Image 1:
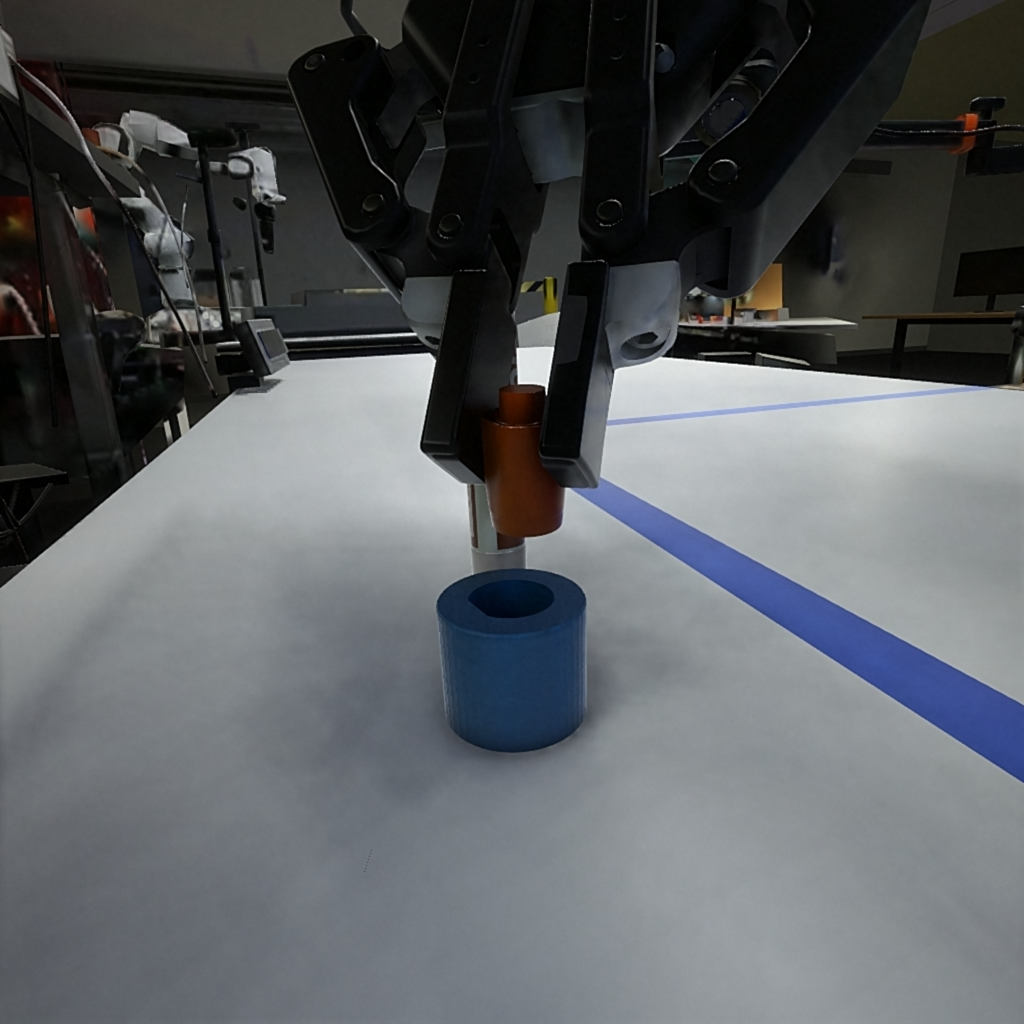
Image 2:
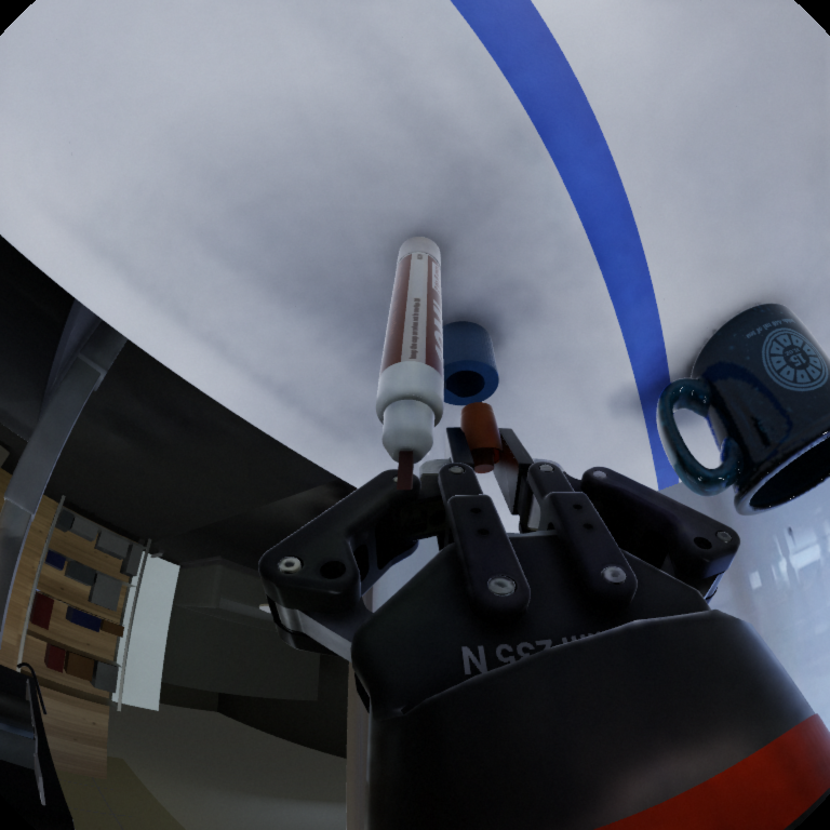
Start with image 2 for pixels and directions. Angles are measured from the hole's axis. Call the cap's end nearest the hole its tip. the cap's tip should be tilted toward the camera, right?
no
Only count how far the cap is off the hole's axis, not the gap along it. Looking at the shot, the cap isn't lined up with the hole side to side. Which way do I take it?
Left
